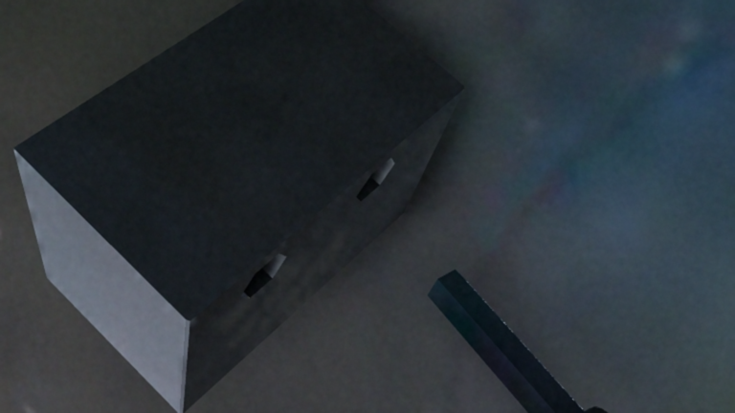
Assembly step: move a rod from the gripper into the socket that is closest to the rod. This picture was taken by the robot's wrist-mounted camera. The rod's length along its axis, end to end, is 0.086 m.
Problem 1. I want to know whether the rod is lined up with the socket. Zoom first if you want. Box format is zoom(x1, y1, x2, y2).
zoom(200, 53, 560, 413)
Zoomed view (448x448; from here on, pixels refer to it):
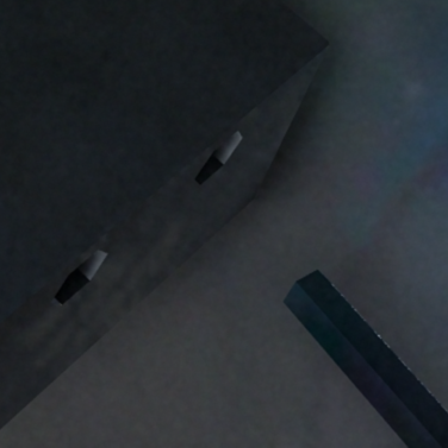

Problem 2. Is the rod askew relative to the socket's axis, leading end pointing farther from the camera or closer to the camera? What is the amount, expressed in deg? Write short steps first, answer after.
If it were straight, the rod would be seen about 85° from end-on
It's seen about 65° from end-on
Its tail end leans 85 - 65 = 20° closer to the camera, so its leading end points farther from the camera
Answer: 20 degrees farther

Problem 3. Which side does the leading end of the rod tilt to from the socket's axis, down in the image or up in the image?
up

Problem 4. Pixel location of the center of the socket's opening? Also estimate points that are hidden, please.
(218, 158)

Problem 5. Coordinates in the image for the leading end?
(304, 289)

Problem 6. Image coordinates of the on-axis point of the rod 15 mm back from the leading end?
(369, 363)

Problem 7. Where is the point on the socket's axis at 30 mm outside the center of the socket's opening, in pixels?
(372, 295)

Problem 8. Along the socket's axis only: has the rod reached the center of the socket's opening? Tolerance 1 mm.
no

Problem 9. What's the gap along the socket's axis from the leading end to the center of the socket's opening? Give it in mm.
22.1 mm

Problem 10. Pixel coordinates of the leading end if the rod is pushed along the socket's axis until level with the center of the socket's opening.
(195, 190)

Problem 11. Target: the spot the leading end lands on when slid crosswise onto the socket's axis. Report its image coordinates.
(330, 257)
